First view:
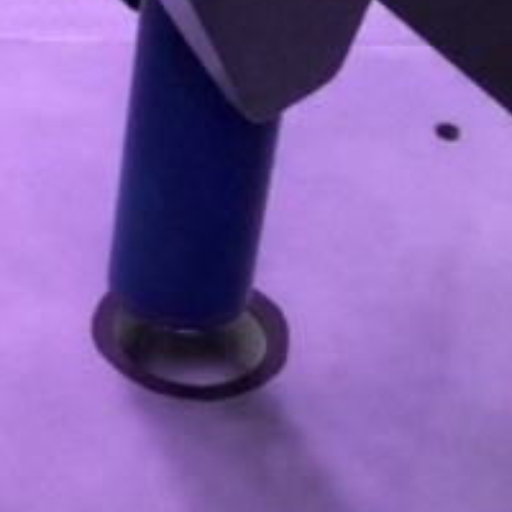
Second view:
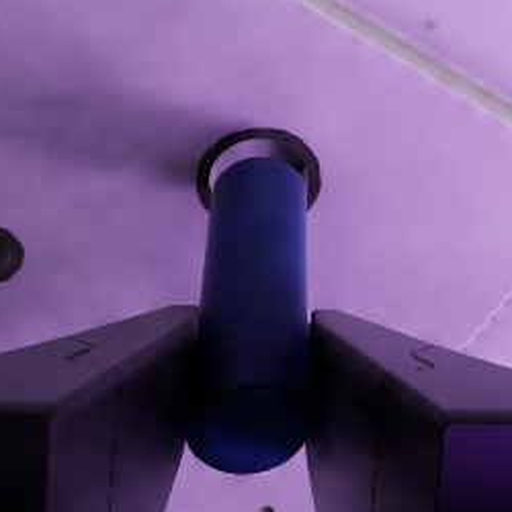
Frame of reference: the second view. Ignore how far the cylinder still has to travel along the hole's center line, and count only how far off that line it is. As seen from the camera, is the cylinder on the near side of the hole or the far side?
near
